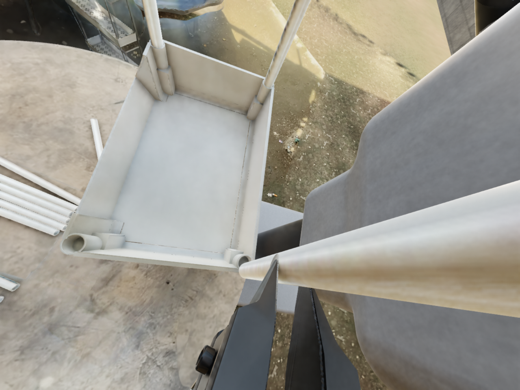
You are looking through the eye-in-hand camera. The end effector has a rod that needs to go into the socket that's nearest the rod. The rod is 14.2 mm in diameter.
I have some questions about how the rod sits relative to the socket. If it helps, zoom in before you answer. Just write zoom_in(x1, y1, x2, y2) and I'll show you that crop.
zoom_in(190, 210, 290, 310)
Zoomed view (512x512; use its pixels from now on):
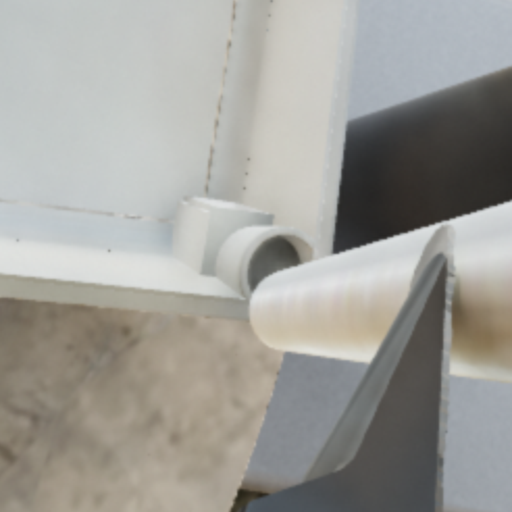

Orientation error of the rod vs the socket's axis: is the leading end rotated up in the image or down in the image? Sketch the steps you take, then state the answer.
Leading end at [285, 310]
50 mm back along its center line: [343, 305]
If it were straight, that would be at [364, 337]
The difference has a component of 32.4 px up in the image
At about 7.37 px/mm, that's 32.4 / 7.37 = 4.4 mm
Its tail end leans asin(4.4 / 50) = 5° that way, so its leading end points down in the image
Answer: down

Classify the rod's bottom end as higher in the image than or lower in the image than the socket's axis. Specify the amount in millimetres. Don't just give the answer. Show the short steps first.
Leading end at [285, 310], socket at [283, 273]
Gap along the axis ≈ 12.1 mm
Pushed straight in, it lands at [272, 305]
Its miss has a component of 32.0 px down in the image
Scale that way ≈ 5.21 px/mm
Offset = 32.0 / 5.21 = 6.1 mm
Answer: lower, 6.1 mm

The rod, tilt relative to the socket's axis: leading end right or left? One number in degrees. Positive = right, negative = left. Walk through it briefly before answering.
Leading end at [285, 310]
50 mm back along its center line: [343, 305]
If it were straight, that would be at [364, 337]
The difference has a component of 20.4 px left
At about 6.56 px/mm, that's 20.4 / 6.56 = 3.1 mm
Its tail end leans asin(3.1 / 50) = 4° that way, so its leading end points right
Answer: +4

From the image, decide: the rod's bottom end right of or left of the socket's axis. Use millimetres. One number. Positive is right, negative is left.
-2.2
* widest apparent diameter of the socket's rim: 77 px
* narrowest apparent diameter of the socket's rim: 71 px
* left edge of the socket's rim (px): [247, 273]
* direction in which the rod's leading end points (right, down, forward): [-0.23, 0.37, 0.90]
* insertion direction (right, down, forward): [-0.30, 0.28, 0.91]
